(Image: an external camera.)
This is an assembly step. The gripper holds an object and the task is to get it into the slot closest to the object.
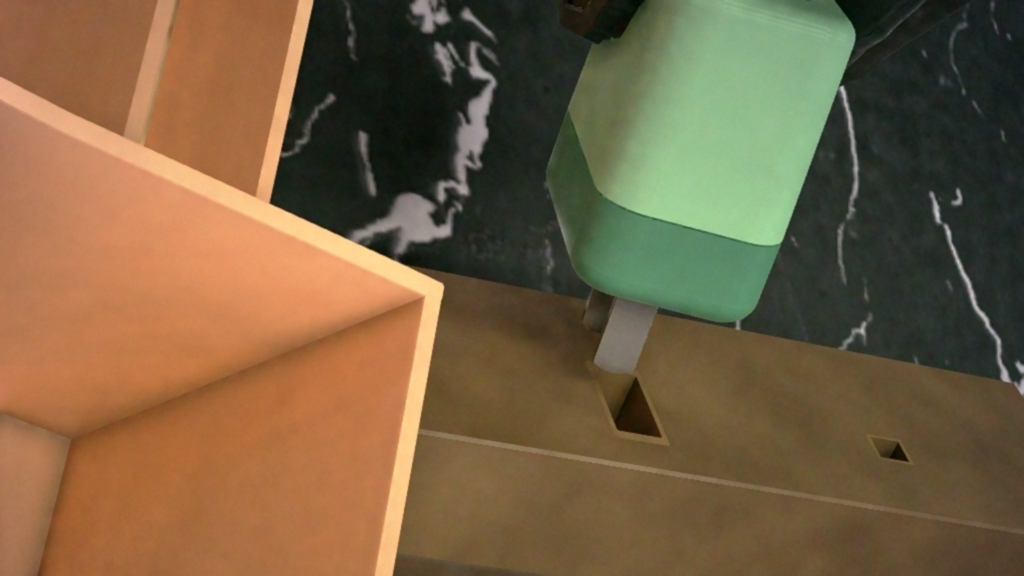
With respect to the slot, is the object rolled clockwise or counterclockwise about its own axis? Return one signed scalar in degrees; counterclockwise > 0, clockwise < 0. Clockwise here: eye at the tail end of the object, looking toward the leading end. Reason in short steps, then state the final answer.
Across its leading end, its midline runs from [584, 346] to [624, 356]
Matched to the slot, that would run from [584, 347] to [623, 354]
So it's rolled about 9° clockwise
Answer: -9
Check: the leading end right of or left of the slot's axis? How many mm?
left, 6.1 mm
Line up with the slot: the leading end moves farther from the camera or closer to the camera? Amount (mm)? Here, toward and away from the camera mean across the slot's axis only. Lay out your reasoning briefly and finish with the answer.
Leading end at [604, 351], slot at [626, 402]
Gap along the axis ≈ 4.0 mm
Pushed straight in, it lands at [594, 372]
Its miss has a component of 13.6 px farther from the camera
Scale that way ≈ 3.39 px/mm
Offset = 13.6 / 3.39 = 4.0 mm
Answer: closer, 4.0 mm
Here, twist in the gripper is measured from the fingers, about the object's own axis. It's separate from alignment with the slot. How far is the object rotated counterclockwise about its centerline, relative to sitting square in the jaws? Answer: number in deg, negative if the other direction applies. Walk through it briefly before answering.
Across its leading end, its midline runs from [584, 346] to [624, 356]
Square in the fingers, that would run from [584, 347] to [623, 354]
So it's rolled about 9° clockwise
Answer: -9
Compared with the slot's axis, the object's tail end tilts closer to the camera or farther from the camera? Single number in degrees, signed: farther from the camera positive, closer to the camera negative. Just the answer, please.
6
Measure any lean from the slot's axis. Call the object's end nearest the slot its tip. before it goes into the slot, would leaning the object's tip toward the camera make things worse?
yes
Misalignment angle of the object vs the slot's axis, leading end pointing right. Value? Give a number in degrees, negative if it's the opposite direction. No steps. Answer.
4
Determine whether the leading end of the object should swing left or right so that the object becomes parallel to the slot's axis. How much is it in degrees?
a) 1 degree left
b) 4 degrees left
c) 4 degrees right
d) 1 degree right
b
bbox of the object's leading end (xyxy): [577, 324, 631, 378]
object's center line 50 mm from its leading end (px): [721, 36]
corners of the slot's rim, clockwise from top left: [592, 368], [636, 376], [662, 438], [617, 430]
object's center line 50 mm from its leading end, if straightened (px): [737, 56]
